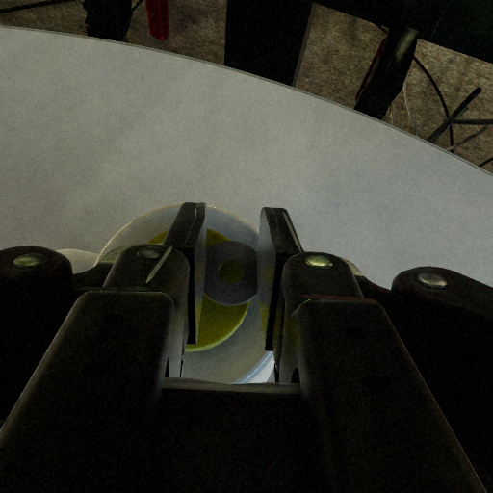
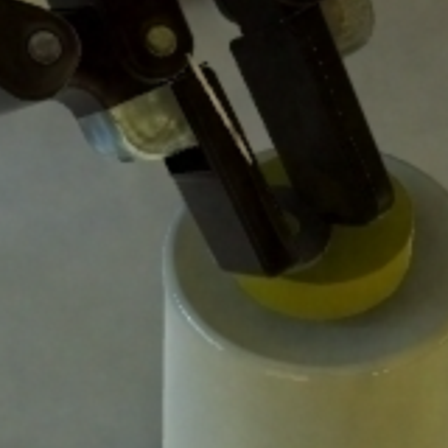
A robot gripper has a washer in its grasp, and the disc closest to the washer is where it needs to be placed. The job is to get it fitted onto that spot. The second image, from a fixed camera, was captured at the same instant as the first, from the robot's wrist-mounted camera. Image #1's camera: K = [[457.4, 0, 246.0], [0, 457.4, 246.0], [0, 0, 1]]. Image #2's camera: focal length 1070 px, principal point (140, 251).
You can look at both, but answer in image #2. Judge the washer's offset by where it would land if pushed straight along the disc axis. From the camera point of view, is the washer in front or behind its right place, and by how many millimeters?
In front, 9.2 mm

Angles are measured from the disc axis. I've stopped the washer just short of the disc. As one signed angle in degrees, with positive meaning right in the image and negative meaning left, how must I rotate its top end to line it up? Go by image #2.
-5°

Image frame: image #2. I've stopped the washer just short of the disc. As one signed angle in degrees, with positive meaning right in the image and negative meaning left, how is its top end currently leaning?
5°

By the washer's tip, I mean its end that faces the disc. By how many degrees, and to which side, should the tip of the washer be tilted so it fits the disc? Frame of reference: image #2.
5° to the right

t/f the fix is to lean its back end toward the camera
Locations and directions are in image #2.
false

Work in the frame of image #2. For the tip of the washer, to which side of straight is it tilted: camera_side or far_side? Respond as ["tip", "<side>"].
["tip", "far_side"]

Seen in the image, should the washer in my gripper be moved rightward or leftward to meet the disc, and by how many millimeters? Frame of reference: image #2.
Rightward, 7.4 mm

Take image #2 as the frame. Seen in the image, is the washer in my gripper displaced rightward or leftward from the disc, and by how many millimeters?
Leftward, 7.4 mm

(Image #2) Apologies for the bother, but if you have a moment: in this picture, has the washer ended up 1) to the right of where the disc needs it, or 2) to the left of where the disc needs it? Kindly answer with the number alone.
2
